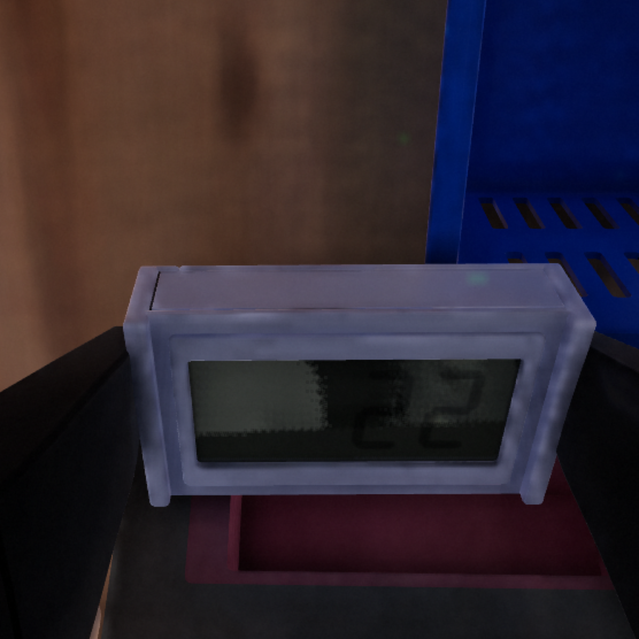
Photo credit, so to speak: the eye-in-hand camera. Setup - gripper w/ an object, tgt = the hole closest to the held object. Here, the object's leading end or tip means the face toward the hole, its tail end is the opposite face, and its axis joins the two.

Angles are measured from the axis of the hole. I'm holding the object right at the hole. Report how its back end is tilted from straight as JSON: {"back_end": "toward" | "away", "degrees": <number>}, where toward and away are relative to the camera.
{"back_end": "away", "degrees": 21}
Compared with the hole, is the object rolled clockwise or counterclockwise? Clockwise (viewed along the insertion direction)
Counterclockwise
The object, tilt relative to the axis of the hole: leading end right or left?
Right
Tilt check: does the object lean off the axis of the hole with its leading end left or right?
Right
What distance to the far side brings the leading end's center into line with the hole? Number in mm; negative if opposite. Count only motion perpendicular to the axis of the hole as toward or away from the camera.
0
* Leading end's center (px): [342, 471]
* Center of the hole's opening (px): [431, 508]
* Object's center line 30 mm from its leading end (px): [353, 311]
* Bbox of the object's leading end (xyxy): [149, 437, 543, 508]
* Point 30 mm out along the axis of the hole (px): [467, 425]
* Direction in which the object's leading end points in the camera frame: [0.01, 0.81, 0.58]
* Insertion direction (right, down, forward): [0.04, 0.54, 0.84]
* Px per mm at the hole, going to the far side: 6.0
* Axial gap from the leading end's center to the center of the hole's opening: 4 mm
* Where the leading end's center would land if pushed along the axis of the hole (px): [341, 480]
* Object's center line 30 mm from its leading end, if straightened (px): [352, 377]
